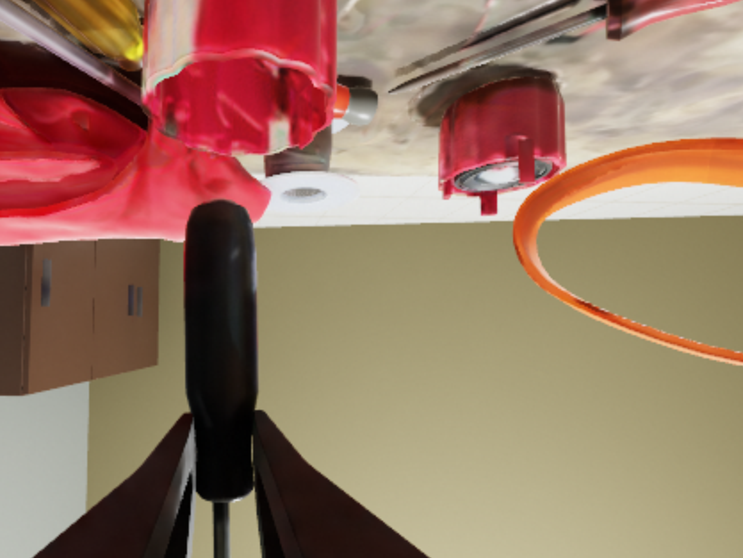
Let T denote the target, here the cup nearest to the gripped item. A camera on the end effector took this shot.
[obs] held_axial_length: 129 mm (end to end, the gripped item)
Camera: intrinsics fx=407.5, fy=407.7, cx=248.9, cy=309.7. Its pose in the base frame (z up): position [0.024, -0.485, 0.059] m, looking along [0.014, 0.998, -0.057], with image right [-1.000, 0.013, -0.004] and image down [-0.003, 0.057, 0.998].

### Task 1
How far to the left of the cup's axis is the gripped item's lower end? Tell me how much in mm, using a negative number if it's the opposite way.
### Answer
5.6
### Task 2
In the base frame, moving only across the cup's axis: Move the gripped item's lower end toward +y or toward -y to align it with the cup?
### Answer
-y
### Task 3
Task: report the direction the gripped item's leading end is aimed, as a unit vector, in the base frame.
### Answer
[0.03, 0.01, -1.00]
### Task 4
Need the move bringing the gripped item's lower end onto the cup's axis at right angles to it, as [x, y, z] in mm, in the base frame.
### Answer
[-6.3, -10.5, 0.0]
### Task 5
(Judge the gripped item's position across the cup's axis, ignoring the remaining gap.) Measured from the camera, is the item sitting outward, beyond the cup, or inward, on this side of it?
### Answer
Outward
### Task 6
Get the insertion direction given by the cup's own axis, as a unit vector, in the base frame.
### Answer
[0.00, 0.00, -1.00]
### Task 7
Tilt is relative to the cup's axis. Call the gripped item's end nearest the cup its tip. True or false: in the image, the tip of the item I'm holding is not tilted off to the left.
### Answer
False
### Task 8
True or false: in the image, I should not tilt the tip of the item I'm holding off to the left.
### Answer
True
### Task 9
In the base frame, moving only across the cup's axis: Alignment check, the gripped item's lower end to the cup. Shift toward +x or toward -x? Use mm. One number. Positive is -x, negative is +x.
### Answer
6.3
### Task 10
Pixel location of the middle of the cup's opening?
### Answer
(240, 116)
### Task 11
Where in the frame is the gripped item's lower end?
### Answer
(219, 203)
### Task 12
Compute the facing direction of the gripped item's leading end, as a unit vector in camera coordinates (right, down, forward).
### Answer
[-0.03, -1.00, 0.07]
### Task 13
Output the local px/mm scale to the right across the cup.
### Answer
3.8
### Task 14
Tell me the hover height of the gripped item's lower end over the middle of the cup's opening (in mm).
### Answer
20.3
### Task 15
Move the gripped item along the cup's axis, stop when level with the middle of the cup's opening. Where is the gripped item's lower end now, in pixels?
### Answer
(219, 135)
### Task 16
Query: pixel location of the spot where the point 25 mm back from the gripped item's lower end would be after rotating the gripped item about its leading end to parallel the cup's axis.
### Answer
(218, 290)
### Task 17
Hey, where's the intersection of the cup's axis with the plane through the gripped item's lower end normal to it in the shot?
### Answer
(239, 191)
